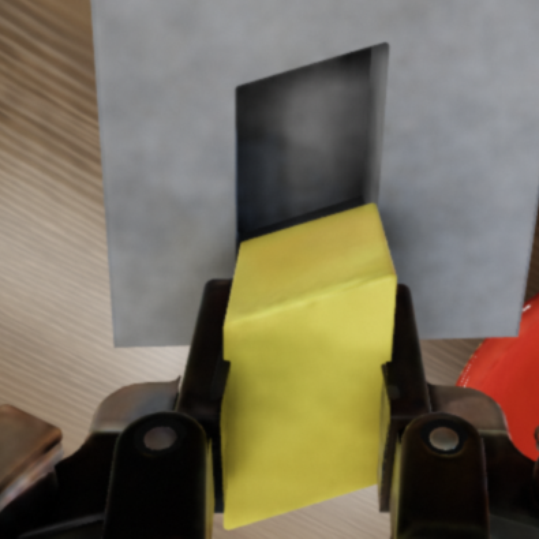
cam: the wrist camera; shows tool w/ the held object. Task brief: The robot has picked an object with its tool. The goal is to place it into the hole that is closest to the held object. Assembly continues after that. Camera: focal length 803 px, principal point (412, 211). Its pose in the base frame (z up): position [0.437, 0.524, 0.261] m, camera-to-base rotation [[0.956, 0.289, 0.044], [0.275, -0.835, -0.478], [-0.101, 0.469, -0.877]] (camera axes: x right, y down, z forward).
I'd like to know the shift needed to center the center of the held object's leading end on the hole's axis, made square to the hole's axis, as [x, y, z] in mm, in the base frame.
[-6.4, 29.9, -3.4]

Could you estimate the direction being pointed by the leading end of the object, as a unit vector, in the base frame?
[-0.16, -0.22, -0.96]

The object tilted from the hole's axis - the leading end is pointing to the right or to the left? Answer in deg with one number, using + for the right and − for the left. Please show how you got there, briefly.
Leading end at (306, 310)
30 mm back along its center line: (304, 385)
If it were straight, that would be at (316, 396)
The difference has a component of 11.1 px to the left
At about 5.84 px/mm, that's 11.1 / 5.84 = 1.9 mm
Its tail end leans asin(1.9 / 30) = 4° that way, so its leading end points to the right
=> 4

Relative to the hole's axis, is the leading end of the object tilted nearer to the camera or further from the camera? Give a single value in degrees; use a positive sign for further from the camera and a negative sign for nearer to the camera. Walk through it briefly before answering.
Leading end at (306, 310)
30 mm back along its center line: (304, 385)
If it were straight, that would be at (316, 396)
The difference has a component of 12.1 px nearer to the camera
At about 4.79 px/mm, that's 12.1 / 4.79 = 2.5 mm
Its tail end leans asin(2.5 / 30) = 5° that way, so its leading end points further from the camera
=> 5

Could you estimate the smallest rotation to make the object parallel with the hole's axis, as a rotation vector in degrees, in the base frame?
[3, 5, -2]

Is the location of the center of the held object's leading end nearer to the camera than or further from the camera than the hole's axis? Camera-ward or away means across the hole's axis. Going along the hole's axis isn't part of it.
further

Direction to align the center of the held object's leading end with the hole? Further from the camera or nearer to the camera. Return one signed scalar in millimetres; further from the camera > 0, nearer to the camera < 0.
-30.3

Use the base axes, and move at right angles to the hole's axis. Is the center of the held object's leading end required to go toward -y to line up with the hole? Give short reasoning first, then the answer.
Move to the right ≈ 5.2 mm, along [0.90, 0.33, -0.29]
Move further from the camera ≈ -30.3 mm, along [0.36, -0.93, 0.06]
y: 5.2 × 0.33 + -30.3 × -0.93 = 29.9 mm
=> no

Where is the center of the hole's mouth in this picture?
(309, 165)

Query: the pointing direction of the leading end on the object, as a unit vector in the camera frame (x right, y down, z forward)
[-0.11, -0.32, 0.94]

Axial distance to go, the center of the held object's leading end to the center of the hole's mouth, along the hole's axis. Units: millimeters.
3.2 mm

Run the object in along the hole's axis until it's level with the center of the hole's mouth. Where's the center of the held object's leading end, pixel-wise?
(305, 303)
